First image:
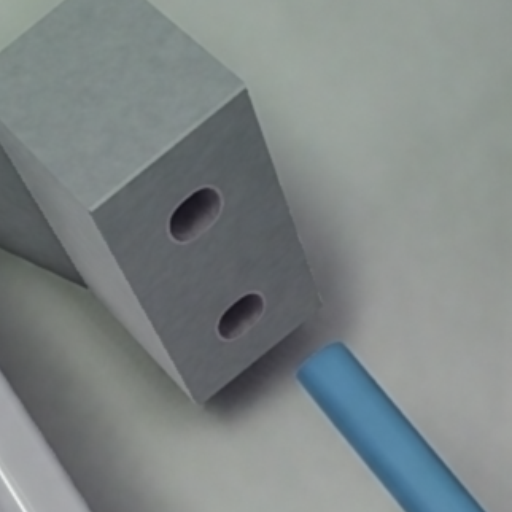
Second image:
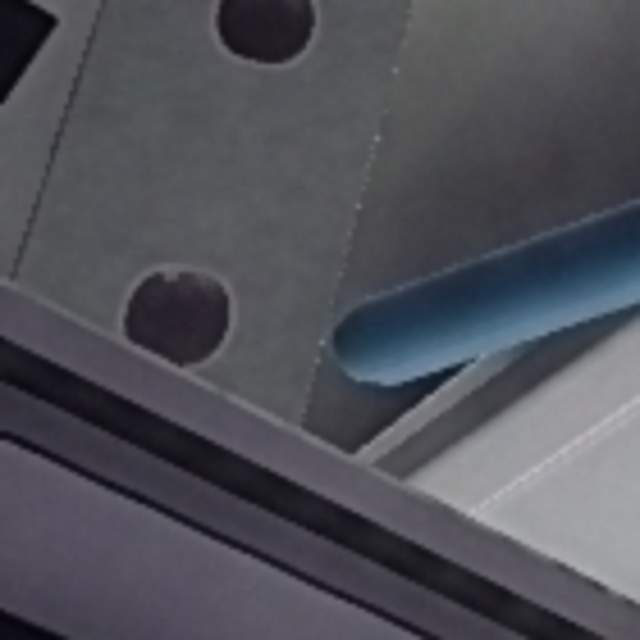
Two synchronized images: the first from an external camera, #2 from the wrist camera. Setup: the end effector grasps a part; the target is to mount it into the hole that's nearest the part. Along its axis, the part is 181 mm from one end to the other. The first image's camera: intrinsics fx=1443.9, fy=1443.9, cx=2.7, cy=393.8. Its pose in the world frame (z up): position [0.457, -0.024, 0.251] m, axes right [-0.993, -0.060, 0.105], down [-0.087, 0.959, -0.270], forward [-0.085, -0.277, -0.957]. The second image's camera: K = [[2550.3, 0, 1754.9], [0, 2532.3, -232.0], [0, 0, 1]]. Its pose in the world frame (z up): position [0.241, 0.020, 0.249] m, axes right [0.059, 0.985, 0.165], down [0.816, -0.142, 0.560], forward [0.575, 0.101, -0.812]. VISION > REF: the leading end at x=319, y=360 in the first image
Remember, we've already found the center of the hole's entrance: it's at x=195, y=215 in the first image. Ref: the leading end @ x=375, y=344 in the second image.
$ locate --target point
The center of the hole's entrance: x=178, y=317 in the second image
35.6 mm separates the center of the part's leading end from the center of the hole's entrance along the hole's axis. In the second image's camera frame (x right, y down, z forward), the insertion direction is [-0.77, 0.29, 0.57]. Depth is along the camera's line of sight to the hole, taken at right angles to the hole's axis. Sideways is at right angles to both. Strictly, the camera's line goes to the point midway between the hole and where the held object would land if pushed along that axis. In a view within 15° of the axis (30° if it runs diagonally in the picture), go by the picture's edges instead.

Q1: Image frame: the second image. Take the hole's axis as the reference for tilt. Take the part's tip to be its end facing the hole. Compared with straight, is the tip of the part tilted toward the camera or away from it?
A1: The tip is tilted 6° toward the camera.
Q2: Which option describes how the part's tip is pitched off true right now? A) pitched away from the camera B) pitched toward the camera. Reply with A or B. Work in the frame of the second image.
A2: B
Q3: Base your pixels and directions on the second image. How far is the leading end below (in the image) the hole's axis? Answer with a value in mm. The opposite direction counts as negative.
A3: +8.5
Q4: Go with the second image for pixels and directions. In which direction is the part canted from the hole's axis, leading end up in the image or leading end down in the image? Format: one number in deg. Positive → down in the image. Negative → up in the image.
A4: 0
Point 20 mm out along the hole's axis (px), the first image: x=280, y=296
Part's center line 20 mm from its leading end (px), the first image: x=414, y=476
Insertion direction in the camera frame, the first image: [-0.52, -0.64, 0.57]
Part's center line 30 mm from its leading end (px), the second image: x=582, y=270
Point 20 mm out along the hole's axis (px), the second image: x=269, y=281
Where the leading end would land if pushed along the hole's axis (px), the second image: x=203, y=403
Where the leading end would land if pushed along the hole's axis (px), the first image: x=159, y=205
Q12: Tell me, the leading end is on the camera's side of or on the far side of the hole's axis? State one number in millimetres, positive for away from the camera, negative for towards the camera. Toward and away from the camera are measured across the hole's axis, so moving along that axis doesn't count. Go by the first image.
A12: -8.1
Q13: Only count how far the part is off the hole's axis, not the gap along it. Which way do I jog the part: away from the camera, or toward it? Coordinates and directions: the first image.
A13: away
